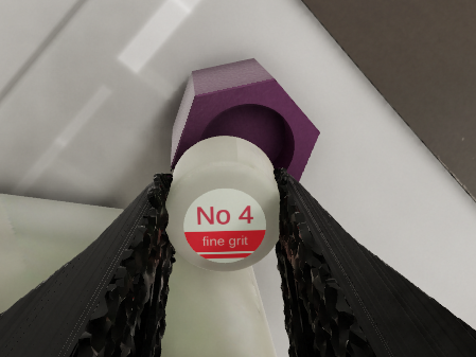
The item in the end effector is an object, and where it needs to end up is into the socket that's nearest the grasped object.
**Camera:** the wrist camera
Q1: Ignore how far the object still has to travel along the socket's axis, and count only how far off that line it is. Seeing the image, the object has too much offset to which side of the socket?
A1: The left
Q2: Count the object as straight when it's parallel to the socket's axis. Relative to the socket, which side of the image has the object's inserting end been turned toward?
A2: Right
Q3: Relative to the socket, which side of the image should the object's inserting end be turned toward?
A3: Left
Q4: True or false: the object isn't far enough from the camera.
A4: False
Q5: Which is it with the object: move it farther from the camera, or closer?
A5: Move it closer to the camera, 0.9 mm.
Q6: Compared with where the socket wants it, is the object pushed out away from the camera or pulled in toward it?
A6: Pushed out
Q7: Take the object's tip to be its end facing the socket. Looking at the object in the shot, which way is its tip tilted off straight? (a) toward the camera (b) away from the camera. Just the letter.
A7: b
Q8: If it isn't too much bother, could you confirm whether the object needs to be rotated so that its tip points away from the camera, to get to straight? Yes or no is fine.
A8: No
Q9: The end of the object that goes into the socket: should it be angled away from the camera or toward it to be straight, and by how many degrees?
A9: Toward the camera, 6°
